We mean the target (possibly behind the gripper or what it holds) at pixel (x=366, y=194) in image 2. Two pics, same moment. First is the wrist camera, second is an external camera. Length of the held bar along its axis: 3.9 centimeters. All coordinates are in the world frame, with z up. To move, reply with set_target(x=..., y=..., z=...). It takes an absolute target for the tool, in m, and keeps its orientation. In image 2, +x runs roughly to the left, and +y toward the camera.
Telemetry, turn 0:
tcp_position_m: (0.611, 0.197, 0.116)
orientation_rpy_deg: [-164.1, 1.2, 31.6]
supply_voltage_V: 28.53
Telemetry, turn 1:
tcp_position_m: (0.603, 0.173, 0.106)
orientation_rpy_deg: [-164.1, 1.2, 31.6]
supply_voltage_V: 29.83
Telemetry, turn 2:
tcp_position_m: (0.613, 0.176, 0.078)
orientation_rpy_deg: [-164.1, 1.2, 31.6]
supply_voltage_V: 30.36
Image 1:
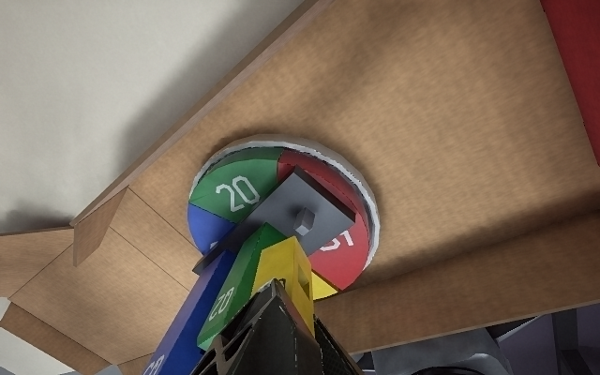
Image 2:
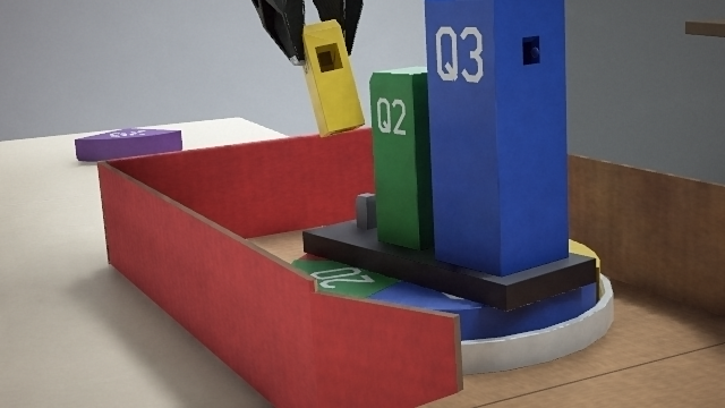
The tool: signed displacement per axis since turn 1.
(0.010, 0.003, -0.028)
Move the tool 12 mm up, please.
set_target(x=0.613, y=0.176, z=0.090)
